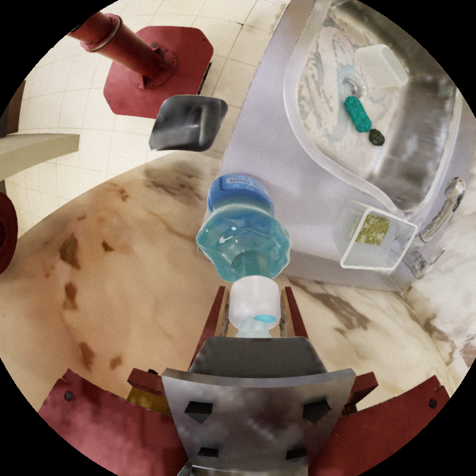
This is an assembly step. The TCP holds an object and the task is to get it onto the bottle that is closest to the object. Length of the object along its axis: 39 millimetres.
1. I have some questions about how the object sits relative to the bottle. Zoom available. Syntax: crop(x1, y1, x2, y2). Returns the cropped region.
crop(200, 220, 320, 340)
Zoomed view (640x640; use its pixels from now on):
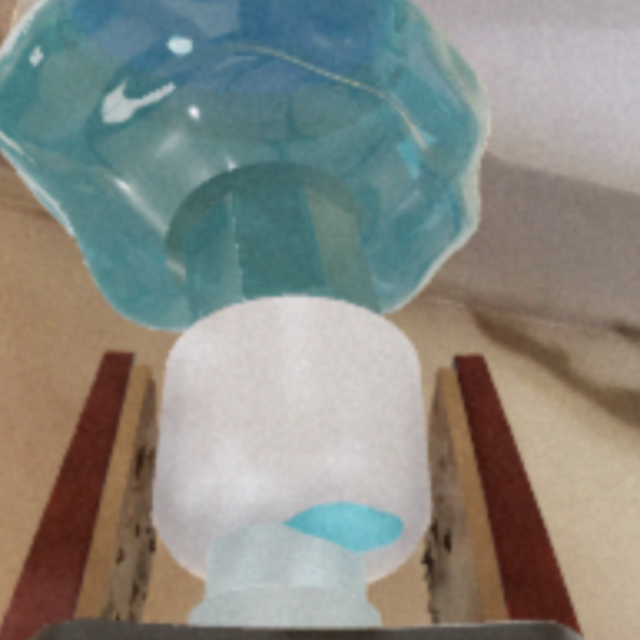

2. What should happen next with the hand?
Tilt the object's back end 7.5° to the right and 2.9° toward the viewer, pivoting on its leading end. Then guide it straight on.

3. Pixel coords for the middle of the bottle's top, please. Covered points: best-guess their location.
(288, 359)

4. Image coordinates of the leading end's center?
(292, 380)

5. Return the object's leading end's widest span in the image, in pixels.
253

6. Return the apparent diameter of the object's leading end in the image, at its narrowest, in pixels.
153

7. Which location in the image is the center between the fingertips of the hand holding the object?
(292, 437)

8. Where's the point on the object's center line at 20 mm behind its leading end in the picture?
(291, 521)

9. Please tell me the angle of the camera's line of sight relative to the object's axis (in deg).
52.6

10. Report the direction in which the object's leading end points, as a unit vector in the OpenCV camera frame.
[0.06, -0.59, 0.81]

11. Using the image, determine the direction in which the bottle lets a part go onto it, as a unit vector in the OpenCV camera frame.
[-0.06, -0.53, 0.85]

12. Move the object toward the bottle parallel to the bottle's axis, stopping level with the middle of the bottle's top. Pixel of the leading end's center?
(288, 356)

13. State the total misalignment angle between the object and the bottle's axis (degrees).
8.1

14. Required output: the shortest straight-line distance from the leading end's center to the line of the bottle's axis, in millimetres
0
